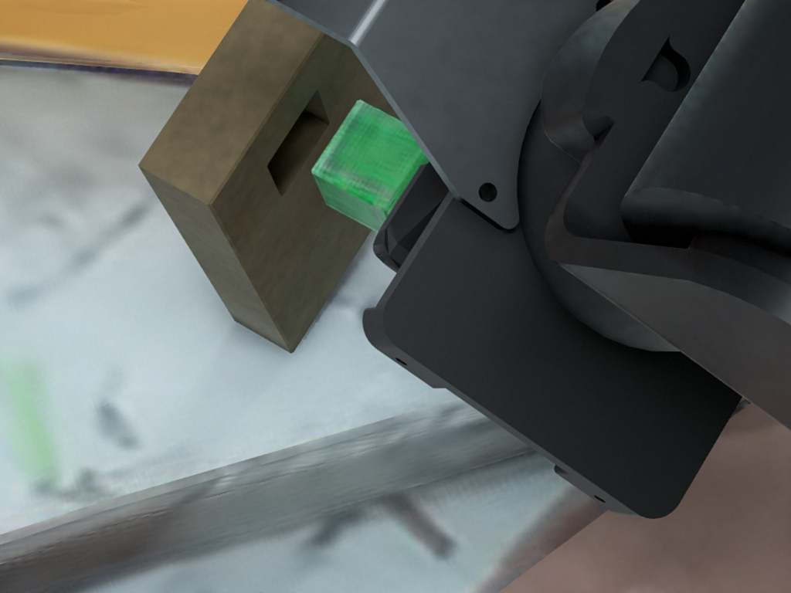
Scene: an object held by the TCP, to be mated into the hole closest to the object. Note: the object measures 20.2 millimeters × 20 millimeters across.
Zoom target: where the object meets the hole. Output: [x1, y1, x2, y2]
[220, 0, 480, 260]
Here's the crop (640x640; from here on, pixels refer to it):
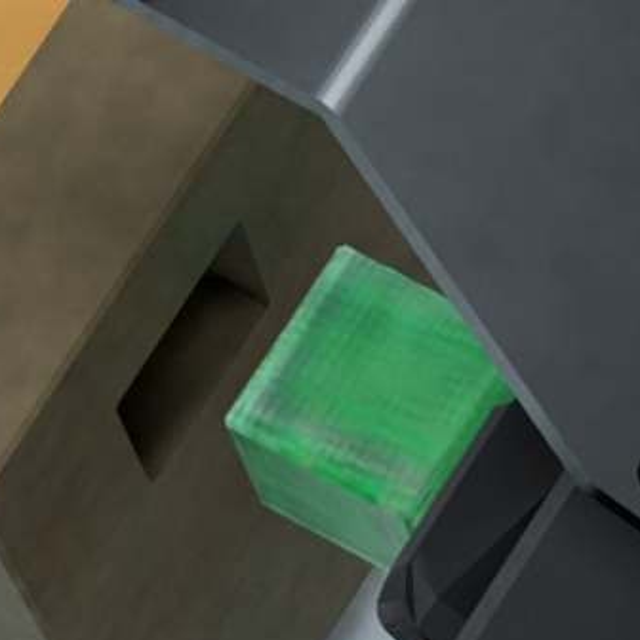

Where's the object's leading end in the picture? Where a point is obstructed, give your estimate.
(298, 374)

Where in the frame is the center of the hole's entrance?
(194, 354)

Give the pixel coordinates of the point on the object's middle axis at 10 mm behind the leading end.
(389, 422)

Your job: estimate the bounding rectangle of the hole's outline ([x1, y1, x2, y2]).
[114, 217, 270, 486]

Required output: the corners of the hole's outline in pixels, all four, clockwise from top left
(239, 217), (270, 303), (151, 486), (114, 408)

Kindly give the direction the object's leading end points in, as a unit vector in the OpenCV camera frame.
[-0.84, -0.46, 0.29]

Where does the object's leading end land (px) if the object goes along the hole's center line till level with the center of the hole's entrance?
(213, 327)

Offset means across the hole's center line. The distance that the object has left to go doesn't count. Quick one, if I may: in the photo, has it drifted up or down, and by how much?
Up, 3.0 mm

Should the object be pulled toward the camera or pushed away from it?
pulled

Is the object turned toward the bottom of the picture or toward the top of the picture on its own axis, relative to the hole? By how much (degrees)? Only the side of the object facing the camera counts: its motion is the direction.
Up, 1°

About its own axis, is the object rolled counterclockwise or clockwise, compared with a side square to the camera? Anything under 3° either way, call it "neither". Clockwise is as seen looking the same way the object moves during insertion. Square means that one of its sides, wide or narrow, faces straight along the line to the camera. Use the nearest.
Clockwise

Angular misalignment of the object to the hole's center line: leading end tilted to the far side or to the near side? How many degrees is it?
Far side, 3°

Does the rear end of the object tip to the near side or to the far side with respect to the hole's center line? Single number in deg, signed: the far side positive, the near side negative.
-3

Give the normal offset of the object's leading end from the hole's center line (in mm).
3.1 mm
